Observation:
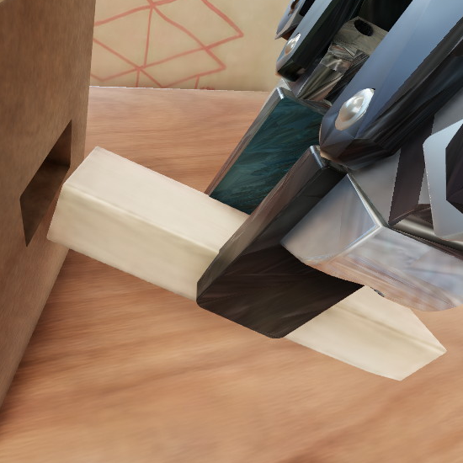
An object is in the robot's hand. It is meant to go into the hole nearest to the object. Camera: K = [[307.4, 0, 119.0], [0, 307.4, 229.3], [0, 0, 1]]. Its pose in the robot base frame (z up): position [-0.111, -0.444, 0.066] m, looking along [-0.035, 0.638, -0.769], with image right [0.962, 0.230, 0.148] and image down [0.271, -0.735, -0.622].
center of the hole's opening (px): (50,180)
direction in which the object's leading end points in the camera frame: [-0.92, -0.39, -0.06]
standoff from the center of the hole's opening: 0.0062 m
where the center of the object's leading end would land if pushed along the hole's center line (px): (49,180)
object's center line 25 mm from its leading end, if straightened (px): (168,213)
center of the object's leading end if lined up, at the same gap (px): (73,186)

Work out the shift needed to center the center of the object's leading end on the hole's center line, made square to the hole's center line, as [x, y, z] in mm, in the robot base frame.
[0.0, 0.3, -0.2]

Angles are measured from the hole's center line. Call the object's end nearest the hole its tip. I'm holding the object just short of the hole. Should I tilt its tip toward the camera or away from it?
Away from the camera.

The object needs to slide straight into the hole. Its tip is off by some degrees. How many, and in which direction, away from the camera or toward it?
5 degrees, toward the camera.

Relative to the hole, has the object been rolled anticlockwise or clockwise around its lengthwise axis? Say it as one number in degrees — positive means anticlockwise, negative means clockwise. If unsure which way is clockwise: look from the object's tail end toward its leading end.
-18

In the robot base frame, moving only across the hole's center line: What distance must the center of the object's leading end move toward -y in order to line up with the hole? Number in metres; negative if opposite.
-0.0003

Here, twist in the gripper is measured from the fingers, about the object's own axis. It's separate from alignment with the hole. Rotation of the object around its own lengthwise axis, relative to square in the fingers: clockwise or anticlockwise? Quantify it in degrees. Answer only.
10 degrees clockwise

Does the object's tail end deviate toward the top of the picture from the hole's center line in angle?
no

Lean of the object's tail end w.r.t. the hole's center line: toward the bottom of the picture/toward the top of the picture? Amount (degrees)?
8 degrees down

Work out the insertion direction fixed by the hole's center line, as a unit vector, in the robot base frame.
[-1.00, 0.00, 0.00]

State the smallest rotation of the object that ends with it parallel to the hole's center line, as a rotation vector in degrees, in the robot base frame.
[0, -9, 2]

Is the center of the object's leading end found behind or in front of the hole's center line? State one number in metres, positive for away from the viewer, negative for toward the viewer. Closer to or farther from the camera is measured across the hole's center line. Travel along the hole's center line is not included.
-0.0004

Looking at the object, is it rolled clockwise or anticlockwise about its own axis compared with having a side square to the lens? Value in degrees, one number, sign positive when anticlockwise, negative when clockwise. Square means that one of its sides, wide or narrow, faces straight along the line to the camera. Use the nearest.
28
